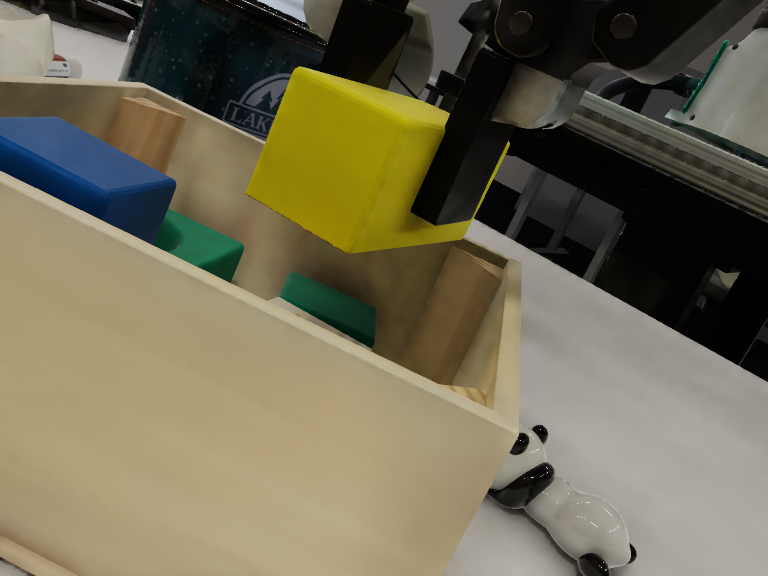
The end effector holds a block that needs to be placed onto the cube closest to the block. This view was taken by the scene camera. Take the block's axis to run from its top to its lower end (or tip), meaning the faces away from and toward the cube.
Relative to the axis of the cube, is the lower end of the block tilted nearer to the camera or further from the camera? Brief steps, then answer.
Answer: Lower end at (365, 219)
20 mm back along its center line: (397, 141)
If it were straight, that would be at (399, 141)
The difference has a component of 0.3 px nearer to the camera
At about 0.46 px/mm, that's 0.3 / 0.46 = 0.7 mm
Its top leans asin(0.7 / 20) = 2° that way, so its lower end points further from the camera
=> Further
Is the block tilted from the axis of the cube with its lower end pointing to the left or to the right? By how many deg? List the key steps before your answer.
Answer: Lower end at (365, 219)
20 mm back along its center line: (397, 141)
If it were straight, that would be at (399, 141)
The difference has a component of 1.8 px to the left
At about 4.36 px/mm, that's 1.8 / 4.36 = 0.4 mm
Its top leans asin(0.4 / 20) = 1° that way, so its lower end points to the right
=> 1° right
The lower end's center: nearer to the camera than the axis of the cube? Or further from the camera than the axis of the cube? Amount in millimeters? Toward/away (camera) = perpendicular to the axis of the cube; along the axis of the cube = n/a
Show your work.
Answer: Lower end at (365, 219), cube at (302, 334)
Gap along the axis ≈ 32.0 mm
Pushed straight on, it lands at (314, 335)
Its miss has a component of 3.6 px further from the camera
Scale that way ≈ 1.47 px/mm
Offset = 3.6 / 1.47 = 2.4 mm
=> 2.4 mm further
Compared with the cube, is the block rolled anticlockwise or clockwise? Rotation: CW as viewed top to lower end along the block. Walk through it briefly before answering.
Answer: Across its lower end, its midline runs from (318, 192) to (414, 247)
Matched to the cube, that would run from (313, 193) to (418, 246)
So it's rolled about 9° clockwise
=> Clockwise
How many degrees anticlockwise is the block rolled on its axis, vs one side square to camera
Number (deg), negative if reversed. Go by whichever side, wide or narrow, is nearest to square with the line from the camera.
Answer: -26
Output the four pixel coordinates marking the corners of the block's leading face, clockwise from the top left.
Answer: (241, 192), (376, 192), (463, 240), (349, 256)
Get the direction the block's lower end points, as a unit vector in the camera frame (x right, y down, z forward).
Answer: [-0.38, 0.87, 0.31]
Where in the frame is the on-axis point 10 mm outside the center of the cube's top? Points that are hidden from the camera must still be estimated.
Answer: (318, 298)
